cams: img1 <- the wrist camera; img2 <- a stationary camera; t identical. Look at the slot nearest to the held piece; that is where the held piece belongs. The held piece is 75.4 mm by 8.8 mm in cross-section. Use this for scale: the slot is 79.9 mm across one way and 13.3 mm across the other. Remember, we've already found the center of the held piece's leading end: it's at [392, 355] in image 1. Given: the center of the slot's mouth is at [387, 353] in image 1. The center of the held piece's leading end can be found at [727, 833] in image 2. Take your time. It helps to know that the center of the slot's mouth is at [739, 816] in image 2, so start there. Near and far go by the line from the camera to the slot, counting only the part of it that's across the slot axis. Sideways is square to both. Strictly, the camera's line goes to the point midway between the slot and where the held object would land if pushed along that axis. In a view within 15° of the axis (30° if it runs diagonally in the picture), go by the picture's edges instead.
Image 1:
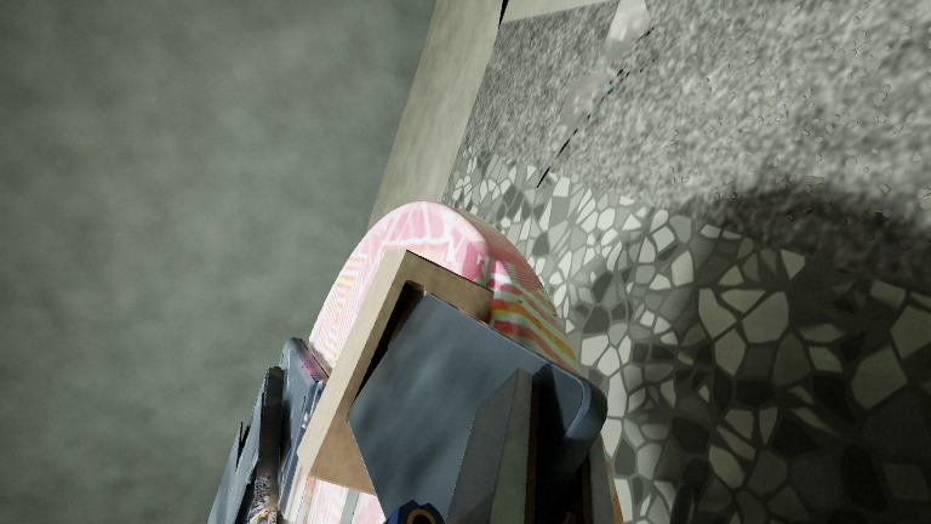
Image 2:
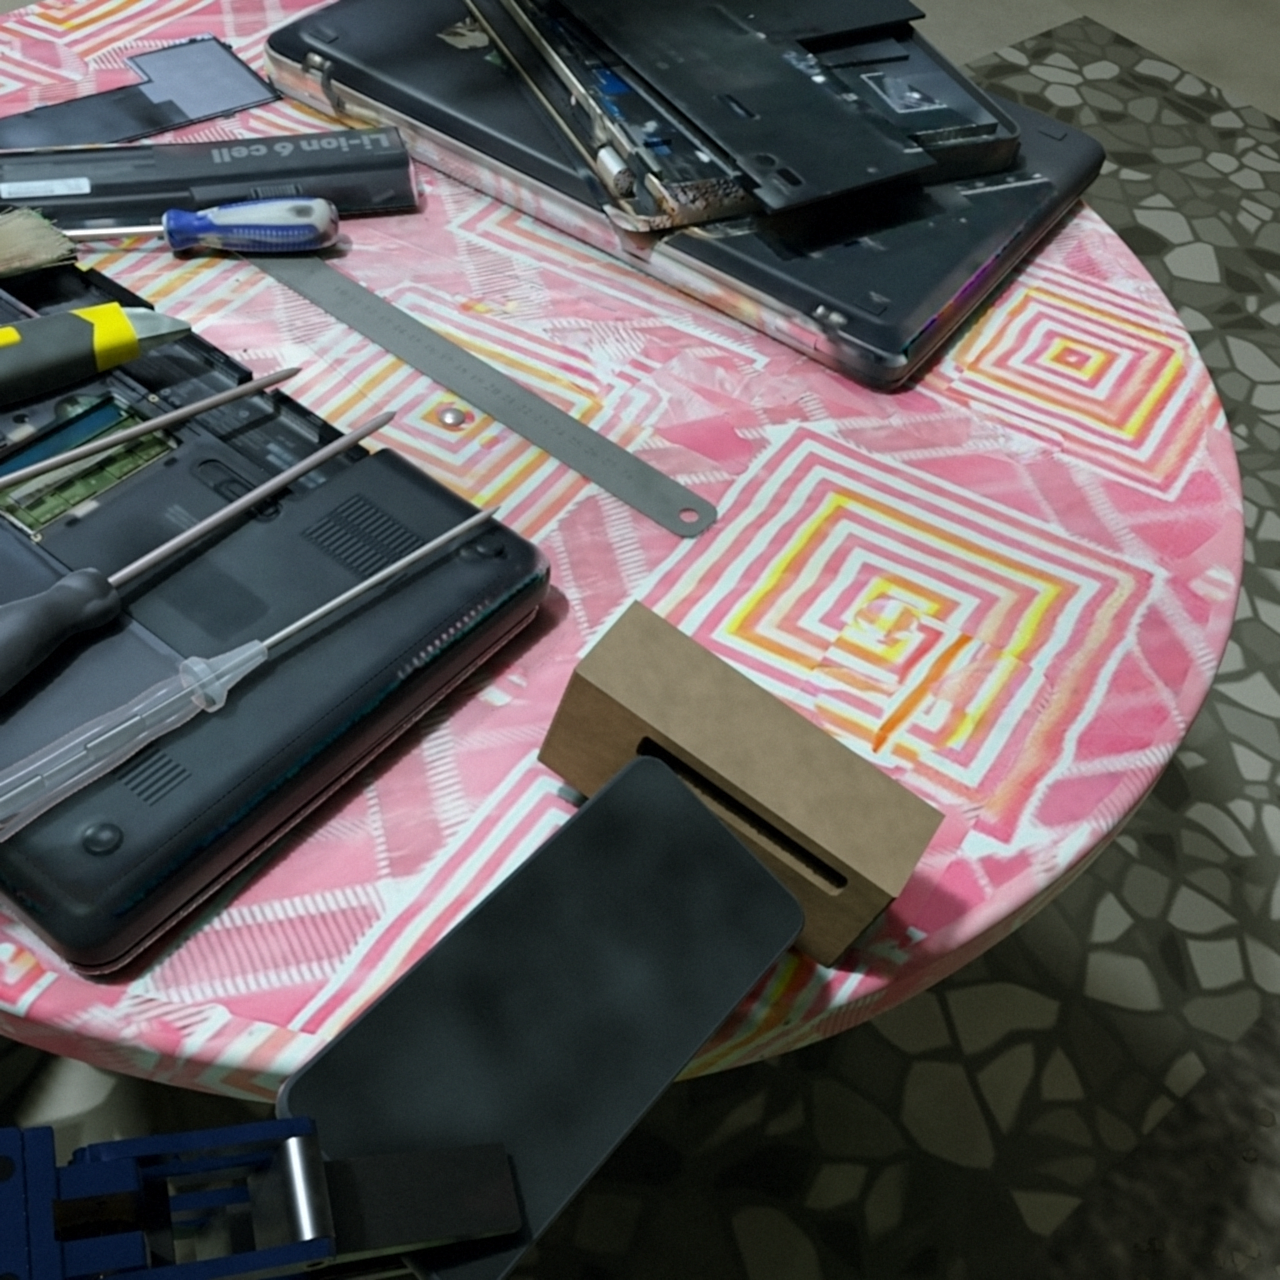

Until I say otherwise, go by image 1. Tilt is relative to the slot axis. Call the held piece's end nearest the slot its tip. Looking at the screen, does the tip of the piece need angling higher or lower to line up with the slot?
Lower
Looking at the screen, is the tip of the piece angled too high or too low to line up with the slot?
Too high
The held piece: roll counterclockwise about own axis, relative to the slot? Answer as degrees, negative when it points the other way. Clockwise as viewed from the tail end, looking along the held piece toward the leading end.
-8
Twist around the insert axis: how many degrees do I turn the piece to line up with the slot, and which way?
8°, counterclockwise
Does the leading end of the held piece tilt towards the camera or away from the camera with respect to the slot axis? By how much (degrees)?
1° away
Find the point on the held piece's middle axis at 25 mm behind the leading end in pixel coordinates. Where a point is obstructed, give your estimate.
[403, 369]
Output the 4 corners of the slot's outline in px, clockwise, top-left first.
[406, 277], [428, 287], [367, 430], [344, 422]
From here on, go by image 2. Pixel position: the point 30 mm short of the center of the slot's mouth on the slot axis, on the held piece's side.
[692, 881]
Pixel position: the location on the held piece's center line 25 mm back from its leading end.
[680, 881]
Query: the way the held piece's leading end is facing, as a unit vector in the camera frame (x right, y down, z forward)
[0.60, -0.51, 0.61]
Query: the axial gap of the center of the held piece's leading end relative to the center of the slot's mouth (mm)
8.3
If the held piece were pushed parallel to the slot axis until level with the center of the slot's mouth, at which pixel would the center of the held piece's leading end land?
[739, 816]
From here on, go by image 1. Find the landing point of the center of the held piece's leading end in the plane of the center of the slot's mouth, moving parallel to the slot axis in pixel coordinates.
[387, 353]
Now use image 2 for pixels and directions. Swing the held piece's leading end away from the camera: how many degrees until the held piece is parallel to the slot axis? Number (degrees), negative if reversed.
-2
